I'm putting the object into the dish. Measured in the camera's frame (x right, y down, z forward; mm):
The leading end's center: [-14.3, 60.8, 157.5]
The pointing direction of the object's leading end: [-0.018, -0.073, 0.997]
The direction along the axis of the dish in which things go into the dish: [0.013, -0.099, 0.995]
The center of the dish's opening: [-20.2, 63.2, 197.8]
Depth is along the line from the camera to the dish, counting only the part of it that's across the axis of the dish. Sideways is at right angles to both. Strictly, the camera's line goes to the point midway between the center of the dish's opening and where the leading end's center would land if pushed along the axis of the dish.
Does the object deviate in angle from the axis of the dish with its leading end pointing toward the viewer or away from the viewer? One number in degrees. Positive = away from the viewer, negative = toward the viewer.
2
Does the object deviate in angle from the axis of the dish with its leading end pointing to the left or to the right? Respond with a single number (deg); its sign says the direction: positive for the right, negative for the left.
-1
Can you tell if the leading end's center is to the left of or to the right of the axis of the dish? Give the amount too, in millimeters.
4.8 mm right
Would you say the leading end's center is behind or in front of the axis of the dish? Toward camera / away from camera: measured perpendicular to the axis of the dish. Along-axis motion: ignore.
In front
